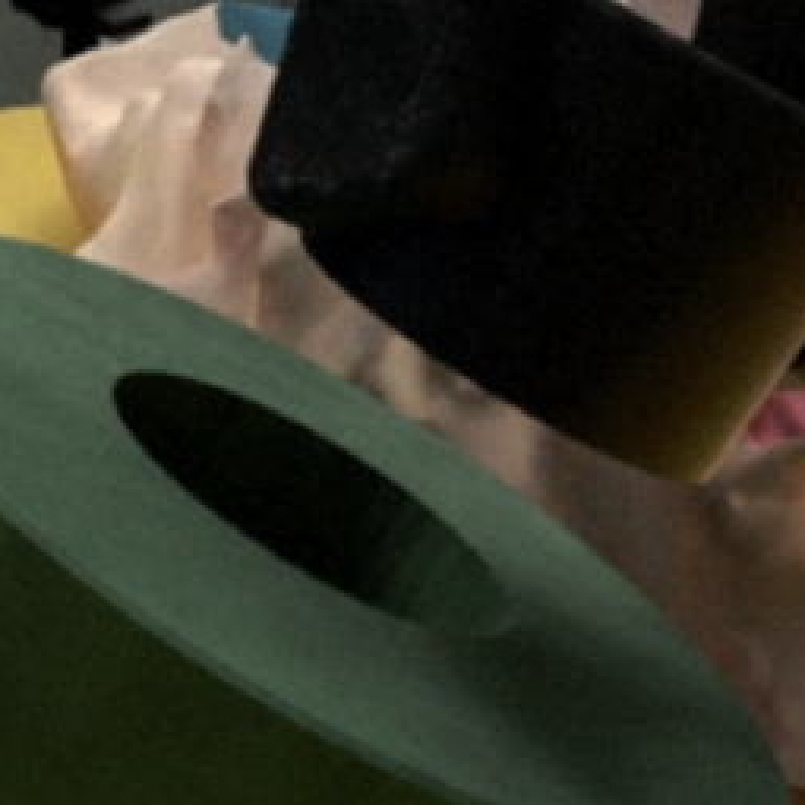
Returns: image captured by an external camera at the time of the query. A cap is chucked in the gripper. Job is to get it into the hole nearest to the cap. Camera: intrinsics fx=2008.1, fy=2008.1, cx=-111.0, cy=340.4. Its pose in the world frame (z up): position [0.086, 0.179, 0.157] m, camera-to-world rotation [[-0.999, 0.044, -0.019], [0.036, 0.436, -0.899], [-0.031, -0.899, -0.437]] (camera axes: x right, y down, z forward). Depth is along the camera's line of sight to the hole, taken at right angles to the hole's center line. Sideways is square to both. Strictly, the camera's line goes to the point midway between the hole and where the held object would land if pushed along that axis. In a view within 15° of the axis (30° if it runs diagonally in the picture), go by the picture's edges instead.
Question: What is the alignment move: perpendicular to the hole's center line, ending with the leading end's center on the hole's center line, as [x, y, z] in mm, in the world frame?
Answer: [5.0, -3.4, 2.5]
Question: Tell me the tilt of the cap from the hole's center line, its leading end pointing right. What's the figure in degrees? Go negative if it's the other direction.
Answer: -1
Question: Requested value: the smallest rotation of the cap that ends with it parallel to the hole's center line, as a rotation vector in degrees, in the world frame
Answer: [0, 1, 0]
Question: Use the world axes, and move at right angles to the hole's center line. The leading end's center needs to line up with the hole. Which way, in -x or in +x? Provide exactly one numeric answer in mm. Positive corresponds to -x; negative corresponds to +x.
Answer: -5.0
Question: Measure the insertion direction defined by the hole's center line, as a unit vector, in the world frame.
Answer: [0.48, 0.06, -0.88]
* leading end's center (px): [499, 351]
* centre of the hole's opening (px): [311, 495]
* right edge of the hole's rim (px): [513, 621]
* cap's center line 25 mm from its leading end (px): [681, 83]
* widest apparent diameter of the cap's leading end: 476 px
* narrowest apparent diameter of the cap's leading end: 80 px
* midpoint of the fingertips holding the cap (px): [541, 313]
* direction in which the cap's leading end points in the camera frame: [-0.47, 0.83, 0.31]
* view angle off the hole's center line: 74 degrees
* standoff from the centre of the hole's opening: 18.8 mm
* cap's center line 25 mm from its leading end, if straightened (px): [675, 80]
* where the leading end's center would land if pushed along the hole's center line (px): [378, 538]
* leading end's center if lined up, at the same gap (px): [429, 308]
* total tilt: 1 degree
